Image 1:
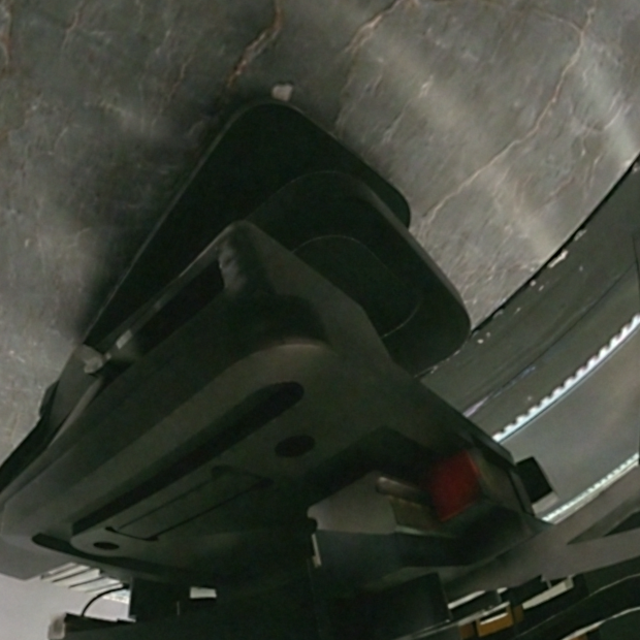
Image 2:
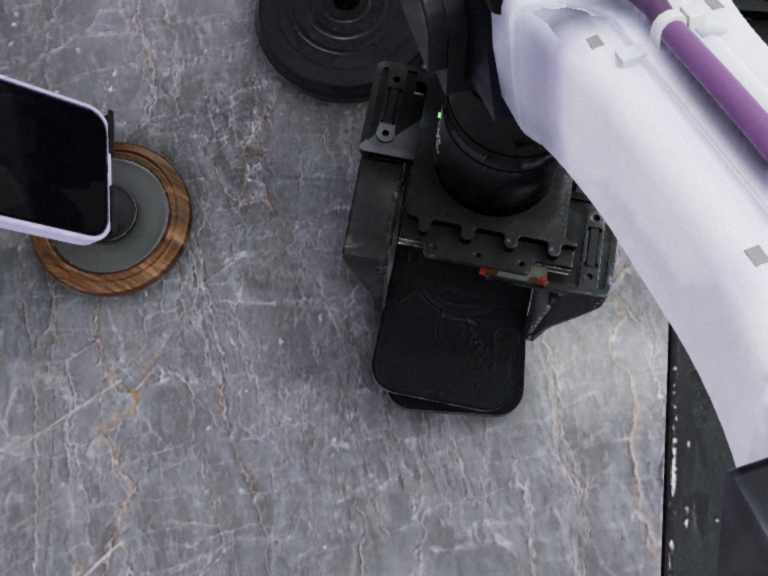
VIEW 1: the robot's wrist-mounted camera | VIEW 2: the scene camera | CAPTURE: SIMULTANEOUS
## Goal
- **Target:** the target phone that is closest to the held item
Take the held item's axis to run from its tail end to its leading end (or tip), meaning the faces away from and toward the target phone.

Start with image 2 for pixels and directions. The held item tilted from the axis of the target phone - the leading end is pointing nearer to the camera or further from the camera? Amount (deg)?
8° further
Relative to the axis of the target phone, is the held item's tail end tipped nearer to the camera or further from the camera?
Nearer
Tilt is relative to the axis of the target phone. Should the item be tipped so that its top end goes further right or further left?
left
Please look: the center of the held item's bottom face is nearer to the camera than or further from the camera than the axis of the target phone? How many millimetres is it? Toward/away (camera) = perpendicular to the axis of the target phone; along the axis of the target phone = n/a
0.7 mm nearer
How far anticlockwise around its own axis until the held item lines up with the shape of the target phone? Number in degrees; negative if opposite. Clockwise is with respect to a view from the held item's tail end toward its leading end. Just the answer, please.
7
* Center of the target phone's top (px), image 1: (222, 311)
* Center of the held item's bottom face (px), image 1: (221, 368)
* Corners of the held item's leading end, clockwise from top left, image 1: (35, 396), (328, 144), (474, 309), (174, 456)
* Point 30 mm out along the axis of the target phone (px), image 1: (222, 370)
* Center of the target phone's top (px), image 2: (460, 277)
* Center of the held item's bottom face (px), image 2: (463, 263)
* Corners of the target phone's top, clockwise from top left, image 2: (405, 151), (531, 158), (520, 413), (386, 403)
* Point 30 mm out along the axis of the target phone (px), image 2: (463, 261)
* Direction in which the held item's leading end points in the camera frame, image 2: [-0.01, 0.14, 0.99]
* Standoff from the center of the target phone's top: 29.0 mm
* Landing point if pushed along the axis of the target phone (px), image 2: (460, 278)
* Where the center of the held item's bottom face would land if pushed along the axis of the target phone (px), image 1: (221, 312)
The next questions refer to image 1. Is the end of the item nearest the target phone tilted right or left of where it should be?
right
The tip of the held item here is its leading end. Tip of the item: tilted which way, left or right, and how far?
3° to the right
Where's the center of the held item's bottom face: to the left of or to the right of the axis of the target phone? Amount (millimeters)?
0.4 mm left
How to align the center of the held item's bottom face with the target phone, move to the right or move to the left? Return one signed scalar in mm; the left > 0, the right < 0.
-0.4
